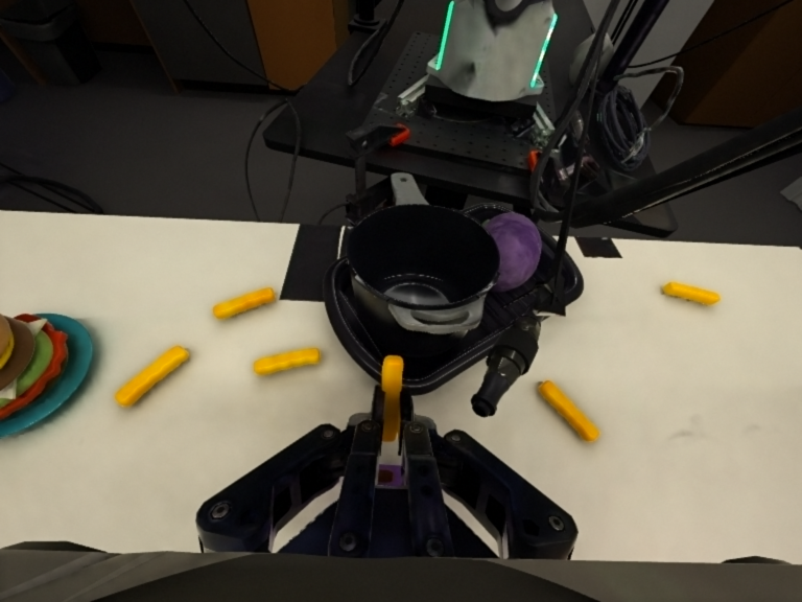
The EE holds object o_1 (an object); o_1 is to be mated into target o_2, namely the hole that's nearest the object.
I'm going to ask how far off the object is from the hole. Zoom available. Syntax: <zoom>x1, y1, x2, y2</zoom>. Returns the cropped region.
<zoom>320, 360, 490, 530</zoom>
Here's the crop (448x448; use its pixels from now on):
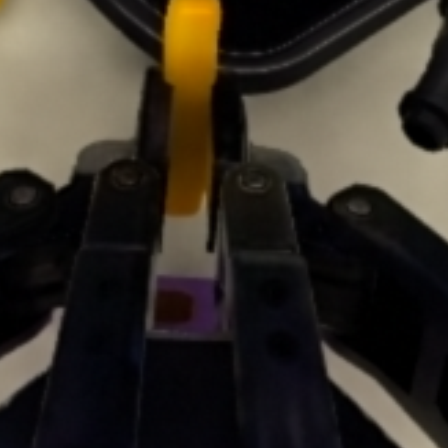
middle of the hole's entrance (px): (162, 305)
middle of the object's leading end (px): (178, 207)
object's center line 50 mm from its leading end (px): (194, 10)
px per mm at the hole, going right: 4.3
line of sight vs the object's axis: 56°
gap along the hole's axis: 2.07 cm
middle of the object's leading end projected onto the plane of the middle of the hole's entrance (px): (171, 295)
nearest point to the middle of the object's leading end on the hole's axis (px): (169, 215)
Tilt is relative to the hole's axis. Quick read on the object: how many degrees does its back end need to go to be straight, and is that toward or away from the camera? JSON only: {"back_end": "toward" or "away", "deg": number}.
{"back_end": "away", "deg": 12}
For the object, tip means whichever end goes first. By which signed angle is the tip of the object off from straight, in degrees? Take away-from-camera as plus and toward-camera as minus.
+12°
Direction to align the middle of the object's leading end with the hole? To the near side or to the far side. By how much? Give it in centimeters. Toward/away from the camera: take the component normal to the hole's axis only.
near side, 0.47 cm
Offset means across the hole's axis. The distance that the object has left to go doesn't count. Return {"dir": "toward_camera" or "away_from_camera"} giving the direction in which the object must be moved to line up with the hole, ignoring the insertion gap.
{"dir": "toward_camera"}
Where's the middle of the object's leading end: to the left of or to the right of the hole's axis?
right
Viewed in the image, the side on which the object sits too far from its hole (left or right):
Right
